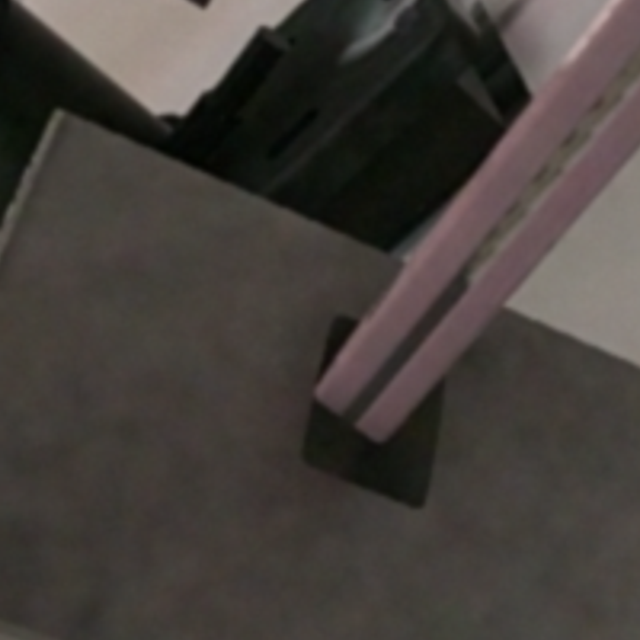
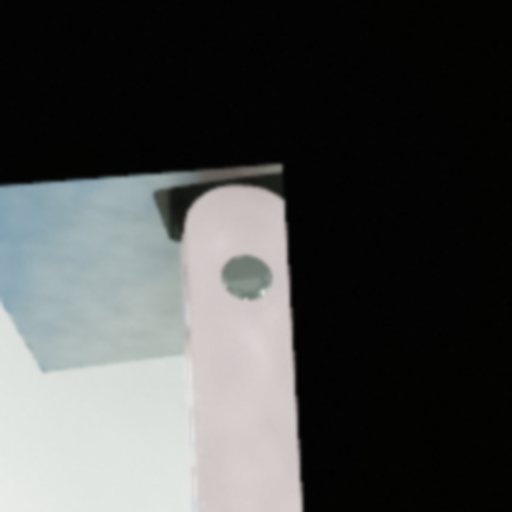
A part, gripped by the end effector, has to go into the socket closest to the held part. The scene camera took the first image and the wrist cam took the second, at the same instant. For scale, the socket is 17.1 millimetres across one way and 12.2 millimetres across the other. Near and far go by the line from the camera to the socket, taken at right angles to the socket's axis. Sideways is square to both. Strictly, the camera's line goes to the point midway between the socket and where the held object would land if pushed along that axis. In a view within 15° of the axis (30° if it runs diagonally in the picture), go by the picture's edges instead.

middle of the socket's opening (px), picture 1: [378, 408]
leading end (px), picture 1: [360, 394]
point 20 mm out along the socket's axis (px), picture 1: [483, 282]
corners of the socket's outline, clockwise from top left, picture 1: [333, 309], [450, 360], [426, 513], [298, 461]
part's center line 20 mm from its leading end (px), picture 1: [464, 269]
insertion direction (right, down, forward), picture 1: [-0.44, 0.60, 0.67]
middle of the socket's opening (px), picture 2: [235, 207]
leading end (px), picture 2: [236, 200]
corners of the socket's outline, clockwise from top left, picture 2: [150, 189], [303, 168], [316, 223], [171, 243]
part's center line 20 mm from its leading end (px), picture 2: [246, 360]
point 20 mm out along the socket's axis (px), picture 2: [247, 366]
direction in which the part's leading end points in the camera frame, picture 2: [-0.06, -0.86, 0.51]
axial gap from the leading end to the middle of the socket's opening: 0.3 mm
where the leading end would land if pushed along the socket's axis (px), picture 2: [236, 197]
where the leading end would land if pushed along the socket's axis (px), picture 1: [359, 396]
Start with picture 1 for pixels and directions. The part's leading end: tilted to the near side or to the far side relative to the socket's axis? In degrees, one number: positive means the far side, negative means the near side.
1
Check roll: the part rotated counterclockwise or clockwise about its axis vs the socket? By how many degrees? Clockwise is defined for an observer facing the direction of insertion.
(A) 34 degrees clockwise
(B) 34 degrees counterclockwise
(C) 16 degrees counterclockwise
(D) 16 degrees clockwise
D
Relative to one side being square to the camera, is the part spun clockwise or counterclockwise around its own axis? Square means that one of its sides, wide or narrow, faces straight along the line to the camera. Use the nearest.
counterclockwise
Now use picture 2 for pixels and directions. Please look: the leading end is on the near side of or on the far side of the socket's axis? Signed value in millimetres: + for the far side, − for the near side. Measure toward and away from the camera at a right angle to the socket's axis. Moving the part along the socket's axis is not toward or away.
-2.0
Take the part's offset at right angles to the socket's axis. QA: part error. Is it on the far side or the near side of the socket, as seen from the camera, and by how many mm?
Near side, 2.0 mm
